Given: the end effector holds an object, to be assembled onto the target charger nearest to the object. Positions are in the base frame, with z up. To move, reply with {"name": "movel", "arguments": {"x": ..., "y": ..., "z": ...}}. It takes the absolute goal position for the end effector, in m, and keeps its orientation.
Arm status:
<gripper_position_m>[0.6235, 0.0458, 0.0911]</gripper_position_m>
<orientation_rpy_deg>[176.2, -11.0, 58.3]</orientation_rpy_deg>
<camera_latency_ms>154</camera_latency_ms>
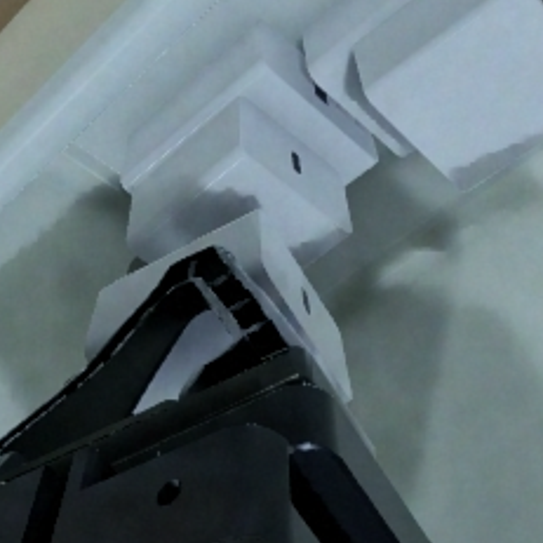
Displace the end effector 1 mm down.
{"name": "movel", "arguments": {"x": 0.6235, "y": 0.0458, "z": 0.0901}}
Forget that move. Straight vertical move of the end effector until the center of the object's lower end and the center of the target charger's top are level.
{"name": "movel", "arguments": {"x": 0.6235, "y": 0.0458, "z": 0.0712}}
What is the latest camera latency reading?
154 ms
